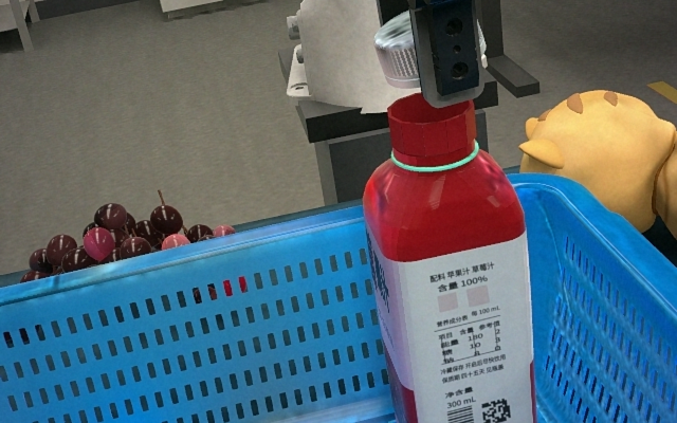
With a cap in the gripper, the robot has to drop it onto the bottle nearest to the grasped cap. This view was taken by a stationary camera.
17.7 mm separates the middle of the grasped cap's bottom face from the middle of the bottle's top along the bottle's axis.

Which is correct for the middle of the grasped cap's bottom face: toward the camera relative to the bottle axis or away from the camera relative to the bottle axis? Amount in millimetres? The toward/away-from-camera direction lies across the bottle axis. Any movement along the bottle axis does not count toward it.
1.3 mm away
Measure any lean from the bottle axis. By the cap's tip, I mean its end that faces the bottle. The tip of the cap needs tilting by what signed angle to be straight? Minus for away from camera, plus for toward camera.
+4°
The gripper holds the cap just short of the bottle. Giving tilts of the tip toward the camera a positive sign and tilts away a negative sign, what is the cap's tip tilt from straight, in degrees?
-4°
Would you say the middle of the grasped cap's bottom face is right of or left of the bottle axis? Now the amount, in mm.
3.8 mm right
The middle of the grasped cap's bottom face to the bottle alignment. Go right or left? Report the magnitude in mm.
3.8 mm left
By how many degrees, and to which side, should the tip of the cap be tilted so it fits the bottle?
13° to the left
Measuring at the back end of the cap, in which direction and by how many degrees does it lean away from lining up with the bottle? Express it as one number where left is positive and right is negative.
+13°
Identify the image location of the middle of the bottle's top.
(430, 106)
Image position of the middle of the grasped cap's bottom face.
(435, 61)
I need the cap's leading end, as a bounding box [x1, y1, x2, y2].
[386, 35, 486, 88]
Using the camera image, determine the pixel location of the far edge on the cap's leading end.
(432, 41)
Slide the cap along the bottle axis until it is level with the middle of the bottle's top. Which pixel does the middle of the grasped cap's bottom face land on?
(439, 104)
